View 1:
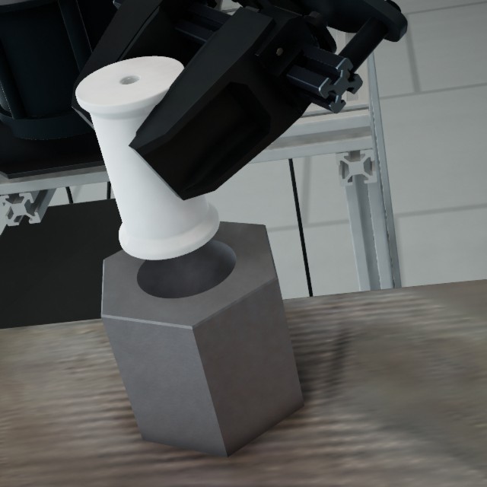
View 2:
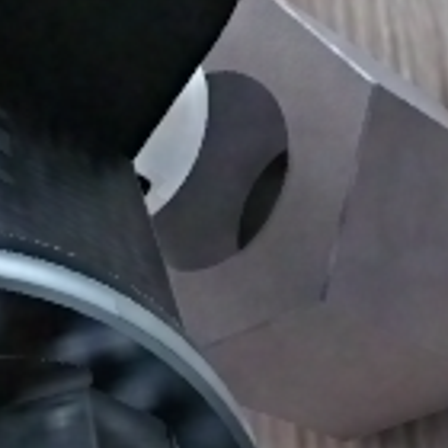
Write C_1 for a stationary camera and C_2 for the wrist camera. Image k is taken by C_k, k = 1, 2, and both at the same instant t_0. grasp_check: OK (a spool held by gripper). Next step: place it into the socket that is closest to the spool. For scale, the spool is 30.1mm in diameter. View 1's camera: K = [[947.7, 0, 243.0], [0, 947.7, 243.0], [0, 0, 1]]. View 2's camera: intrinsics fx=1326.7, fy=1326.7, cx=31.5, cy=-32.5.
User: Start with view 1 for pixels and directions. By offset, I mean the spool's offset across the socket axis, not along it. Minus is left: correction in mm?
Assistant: 1.8 mm

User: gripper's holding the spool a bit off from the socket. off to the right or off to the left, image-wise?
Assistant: to the left

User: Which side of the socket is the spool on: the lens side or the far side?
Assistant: the lens side

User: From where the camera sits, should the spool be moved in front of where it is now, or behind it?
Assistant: behind

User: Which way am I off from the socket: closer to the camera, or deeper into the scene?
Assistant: Closer to the camera.
